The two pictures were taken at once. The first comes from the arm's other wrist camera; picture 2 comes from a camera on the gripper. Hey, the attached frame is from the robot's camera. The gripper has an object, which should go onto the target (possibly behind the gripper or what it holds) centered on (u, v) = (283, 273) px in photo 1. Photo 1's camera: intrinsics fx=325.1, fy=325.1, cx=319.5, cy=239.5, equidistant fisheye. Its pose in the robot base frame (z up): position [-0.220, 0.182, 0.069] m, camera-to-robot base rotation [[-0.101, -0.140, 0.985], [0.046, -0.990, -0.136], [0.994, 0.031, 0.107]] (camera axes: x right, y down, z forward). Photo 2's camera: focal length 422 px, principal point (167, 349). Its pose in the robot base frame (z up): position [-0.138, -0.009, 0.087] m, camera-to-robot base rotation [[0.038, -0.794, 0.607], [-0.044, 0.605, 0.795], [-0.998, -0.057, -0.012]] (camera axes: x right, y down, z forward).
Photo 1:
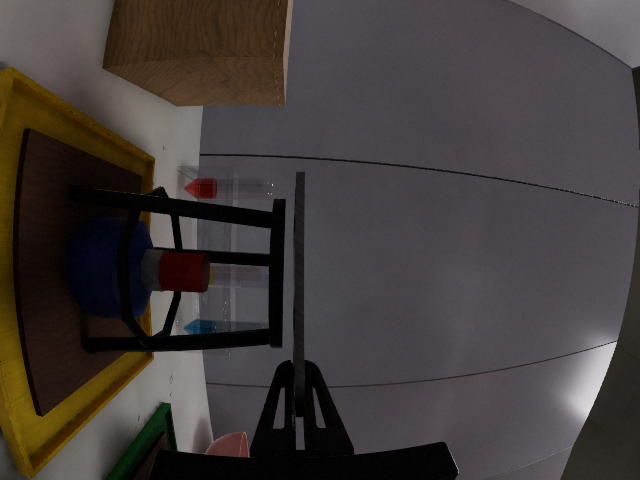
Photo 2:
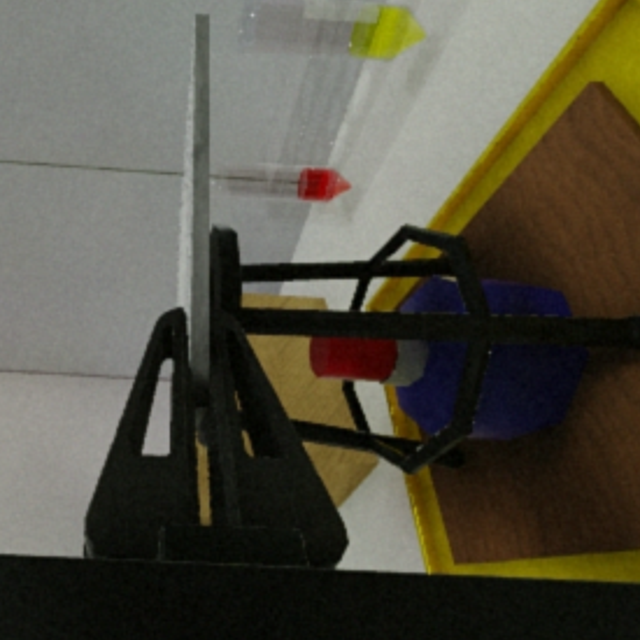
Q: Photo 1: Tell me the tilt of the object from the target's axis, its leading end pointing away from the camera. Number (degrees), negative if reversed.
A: +1.2

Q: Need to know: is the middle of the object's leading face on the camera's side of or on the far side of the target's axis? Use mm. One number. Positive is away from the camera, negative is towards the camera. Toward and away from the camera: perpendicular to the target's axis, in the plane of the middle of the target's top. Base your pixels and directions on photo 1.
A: +17.7

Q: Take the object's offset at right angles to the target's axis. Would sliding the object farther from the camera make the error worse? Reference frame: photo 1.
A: Yes

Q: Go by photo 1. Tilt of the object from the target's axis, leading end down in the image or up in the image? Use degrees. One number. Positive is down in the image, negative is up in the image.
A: +0.8

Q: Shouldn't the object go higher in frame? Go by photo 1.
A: Yes
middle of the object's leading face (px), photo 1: (293, 296)
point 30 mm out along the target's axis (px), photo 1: (331, 274)
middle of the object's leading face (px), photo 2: (192, 282)
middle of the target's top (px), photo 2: (204, 336)
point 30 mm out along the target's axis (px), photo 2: (135, 332)
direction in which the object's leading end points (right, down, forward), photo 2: [1.00, 0.03, 0.01]
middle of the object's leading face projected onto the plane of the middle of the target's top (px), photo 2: (209, 283)
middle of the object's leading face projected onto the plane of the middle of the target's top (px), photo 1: (283, 296)

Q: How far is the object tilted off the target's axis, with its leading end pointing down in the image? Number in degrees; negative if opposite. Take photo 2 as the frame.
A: -1.4
